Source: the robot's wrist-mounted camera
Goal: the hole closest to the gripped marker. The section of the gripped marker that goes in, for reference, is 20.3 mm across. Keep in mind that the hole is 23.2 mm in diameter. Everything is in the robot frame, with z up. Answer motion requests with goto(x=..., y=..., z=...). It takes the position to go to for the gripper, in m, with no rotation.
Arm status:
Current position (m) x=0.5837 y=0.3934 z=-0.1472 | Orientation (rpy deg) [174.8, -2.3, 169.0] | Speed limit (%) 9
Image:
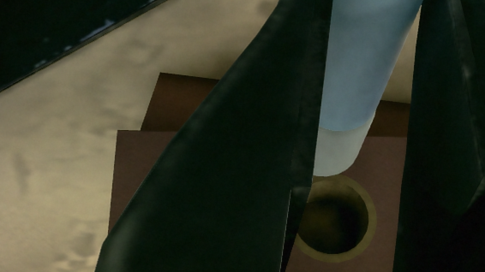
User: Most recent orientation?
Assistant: [174.8, -2.3, 169.0]
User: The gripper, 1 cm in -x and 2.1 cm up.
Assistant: goto(x=0.5737, y=0.3934, z=-0.1262)
